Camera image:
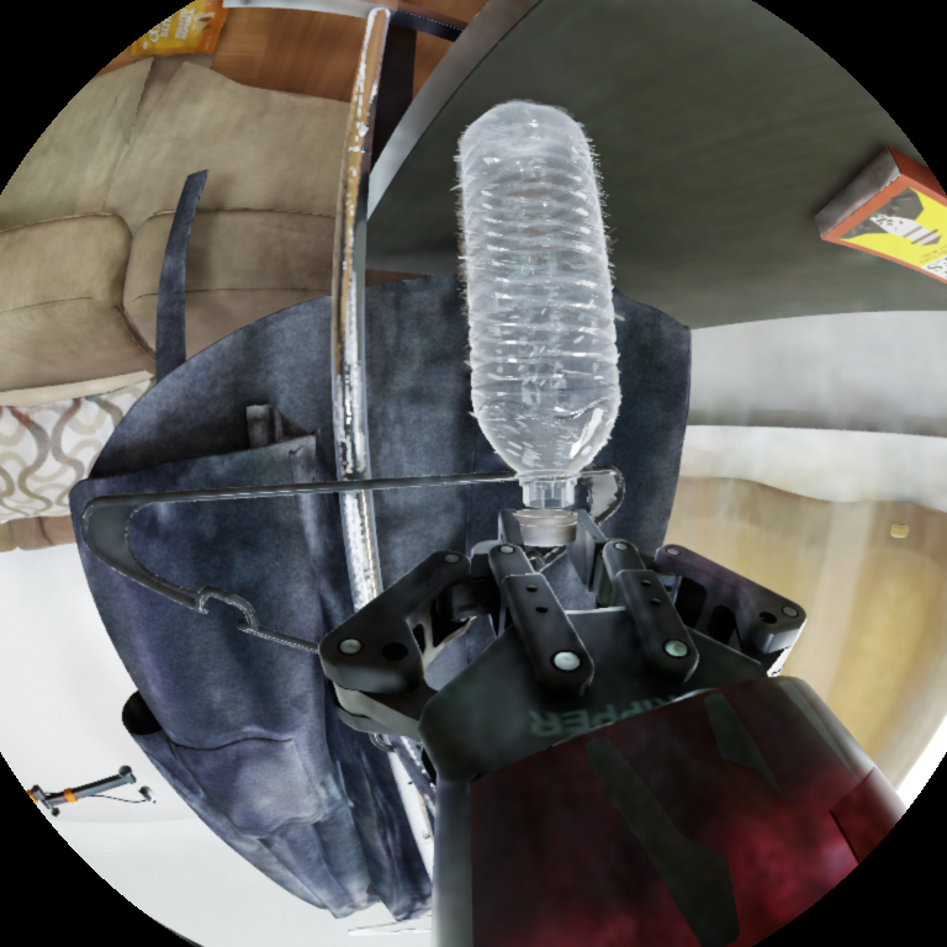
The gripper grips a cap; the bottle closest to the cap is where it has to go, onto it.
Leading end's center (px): (544, 513)
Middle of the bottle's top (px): (548, 502)
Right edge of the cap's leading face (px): (577, 513)
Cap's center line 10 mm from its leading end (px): (544, 536)
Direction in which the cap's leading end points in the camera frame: [0.00, -1.00, -0.03]
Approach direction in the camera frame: [-0.04, -0.99, -0.13]
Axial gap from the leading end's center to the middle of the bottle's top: 2.6 mm
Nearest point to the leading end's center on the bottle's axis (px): (548, 508)
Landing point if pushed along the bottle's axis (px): (544, 507)
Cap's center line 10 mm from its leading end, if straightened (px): (544, 535)

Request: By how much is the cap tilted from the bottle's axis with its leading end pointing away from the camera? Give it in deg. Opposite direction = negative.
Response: 6

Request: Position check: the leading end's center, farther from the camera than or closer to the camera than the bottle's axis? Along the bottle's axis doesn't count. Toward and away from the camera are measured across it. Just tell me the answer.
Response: Closer
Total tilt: 6°
